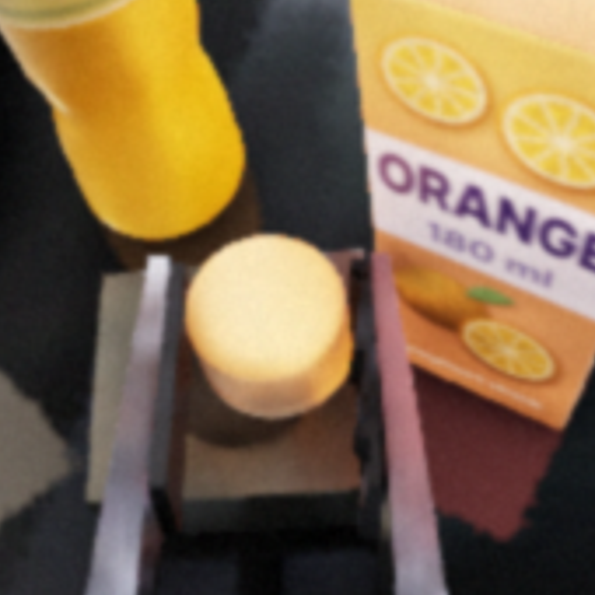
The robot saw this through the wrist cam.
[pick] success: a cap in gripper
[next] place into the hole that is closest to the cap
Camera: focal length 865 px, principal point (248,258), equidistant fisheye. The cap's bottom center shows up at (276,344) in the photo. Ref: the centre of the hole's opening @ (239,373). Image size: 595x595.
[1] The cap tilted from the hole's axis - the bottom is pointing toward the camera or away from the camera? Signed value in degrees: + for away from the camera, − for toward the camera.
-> 3

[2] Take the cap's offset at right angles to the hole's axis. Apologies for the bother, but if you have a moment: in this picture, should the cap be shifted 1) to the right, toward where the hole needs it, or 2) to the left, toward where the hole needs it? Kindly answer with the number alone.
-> 2

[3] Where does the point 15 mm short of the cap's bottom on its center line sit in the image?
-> (266,313)

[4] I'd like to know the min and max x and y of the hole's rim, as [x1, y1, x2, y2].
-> [162, 304, 317, 448]

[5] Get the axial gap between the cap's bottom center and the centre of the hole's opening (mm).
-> 12.5 mm

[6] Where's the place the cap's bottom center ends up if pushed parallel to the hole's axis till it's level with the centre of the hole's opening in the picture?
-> (285,369)

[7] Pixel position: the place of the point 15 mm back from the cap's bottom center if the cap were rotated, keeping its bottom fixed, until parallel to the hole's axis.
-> (265,309)
